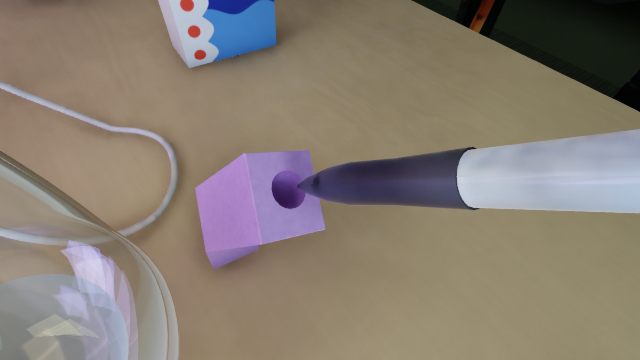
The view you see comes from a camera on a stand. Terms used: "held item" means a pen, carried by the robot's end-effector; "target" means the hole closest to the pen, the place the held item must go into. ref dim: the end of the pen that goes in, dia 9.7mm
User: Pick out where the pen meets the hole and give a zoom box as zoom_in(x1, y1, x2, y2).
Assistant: zoom_in(230, 100, 380, 250)
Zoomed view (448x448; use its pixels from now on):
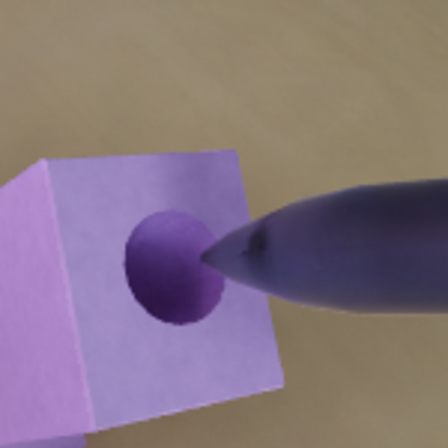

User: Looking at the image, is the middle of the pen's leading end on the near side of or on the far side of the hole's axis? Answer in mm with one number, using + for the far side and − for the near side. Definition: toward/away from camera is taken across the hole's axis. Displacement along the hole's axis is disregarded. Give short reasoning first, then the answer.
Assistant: Leading end at (206, 257), hole at (176, 267)
Gap along the axis ≈ 6.2 mm
Pushed straight in, it lands at (173, 270)
Its miss has a component of 3.8 px to the near side
Scale that way ≈ 8.73 px/mm
Offset = 3.8 / 8.73 = 0.4 mm
Answer: -0.4

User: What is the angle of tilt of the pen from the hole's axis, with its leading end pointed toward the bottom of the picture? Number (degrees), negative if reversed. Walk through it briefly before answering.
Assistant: Leading end at (206, 257)
20 mm back along its center line: (346, 251)
If it were straight, that would be at (342, 205)
The difference has a component of 43.6 px toward the bottom of the picture
At about 13.05 px/mm, that's 43.6 / 13.05 = 3.3 mm
Its rear end leans asin(3.3 / 20) = 9° that way, so its leading end points toward the top of the picture
Answer: -9

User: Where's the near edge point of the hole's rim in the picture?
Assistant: (128, 285)

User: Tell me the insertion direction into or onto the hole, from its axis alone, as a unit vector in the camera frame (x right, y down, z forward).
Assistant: [-0.57, 0.21, 0.79]

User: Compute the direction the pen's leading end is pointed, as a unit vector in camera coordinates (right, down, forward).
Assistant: [-0.58, 0.04, 0.81]

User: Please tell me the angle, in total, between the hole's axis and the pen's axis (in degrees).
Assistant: 10
